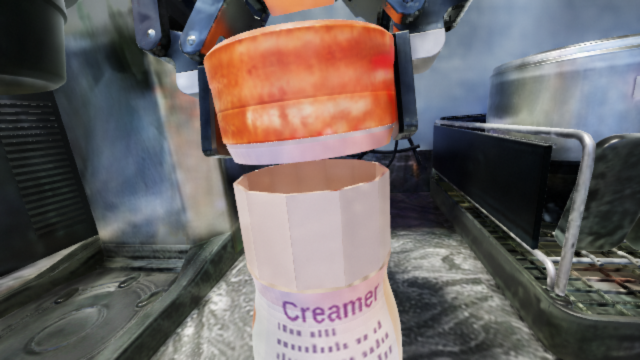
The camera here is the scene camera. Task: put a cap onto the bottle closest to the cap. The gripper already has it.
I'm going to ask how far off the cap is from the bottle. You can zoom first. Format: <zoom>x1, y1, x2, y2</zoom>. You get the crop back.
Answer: <zoom>200, 0, 460, 260</zoom>
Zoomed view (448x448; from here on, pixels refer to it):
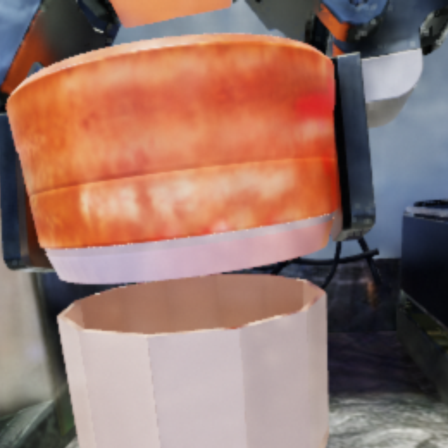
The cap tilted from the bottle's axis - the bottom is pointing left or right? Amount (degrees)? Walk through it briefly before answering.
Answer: Bottom at (193, 255)
30 mm back along its center line: (177, 129)
If it were straight, that would be at (182, 128)
The difference has a component of 5.1 px left
At about 4.24 px/mm, that's 5.1 / 4.24 = 1.2 mm
Its rear end leans asin(1.2 / 30) = 2° that way, so its bottom points right
Final answer: Right, 2°
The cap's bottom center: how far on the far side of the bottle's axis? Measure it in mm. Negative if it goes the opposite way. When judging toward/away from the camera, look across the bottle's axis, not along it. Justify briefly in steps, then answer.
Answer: Bottom at (193, 255), bottle at (192, 296)
Gap along the axis ≈ 10.0 mm
Pushed straight on, it lands at (197, 294)
Its miss has a component of 2.2 px farther from the camera
Scale that way ≈ 0.81 px/mm
Offset = 2.2 / 0.81 = 2.7 mm
Final answer: 2.7
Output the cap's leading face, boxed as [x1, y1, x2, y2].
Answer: [57, 236, 329, 284]
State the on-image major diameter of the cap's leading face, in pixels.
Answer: 274 px
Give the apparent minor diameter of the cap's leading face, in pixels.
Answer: 33 px
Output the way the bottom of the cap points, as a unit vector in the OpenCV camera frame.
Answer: [0.12, 0.96, 0.24]
